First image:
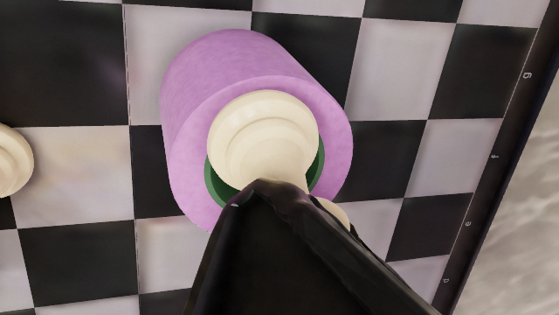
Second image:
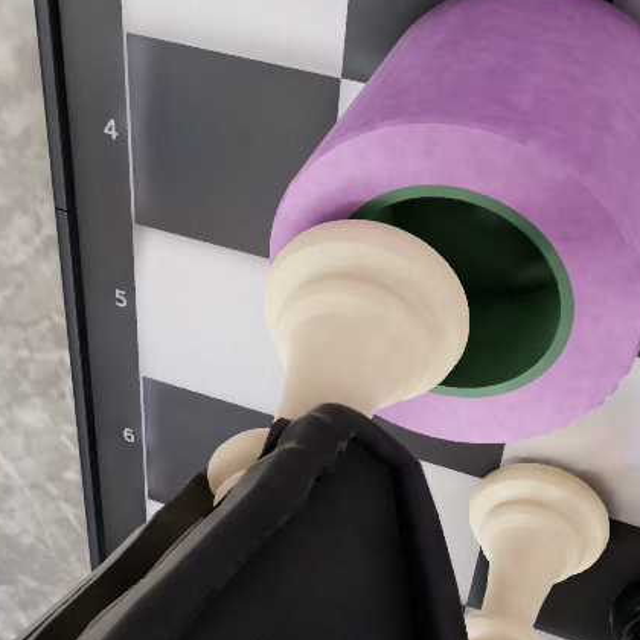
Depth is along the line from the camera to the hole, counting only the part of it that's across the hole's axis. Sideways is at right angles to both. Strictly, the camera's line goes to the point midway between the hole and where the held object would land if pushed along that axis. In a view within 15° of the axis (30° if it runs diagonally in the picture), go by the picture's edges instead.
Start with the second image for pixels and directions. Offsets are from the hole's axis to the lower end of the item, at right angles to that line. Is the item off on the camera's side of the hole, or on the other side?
the other side
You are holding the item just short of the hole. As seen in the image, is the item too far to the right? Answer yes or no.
No
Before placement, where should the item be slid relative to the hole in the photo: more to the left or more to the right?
It should be slid more to the right.
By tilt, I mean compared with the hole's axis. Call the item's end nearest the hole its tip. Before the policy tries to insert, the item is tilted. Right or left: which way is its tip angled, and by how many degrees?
Left, 4 degrees
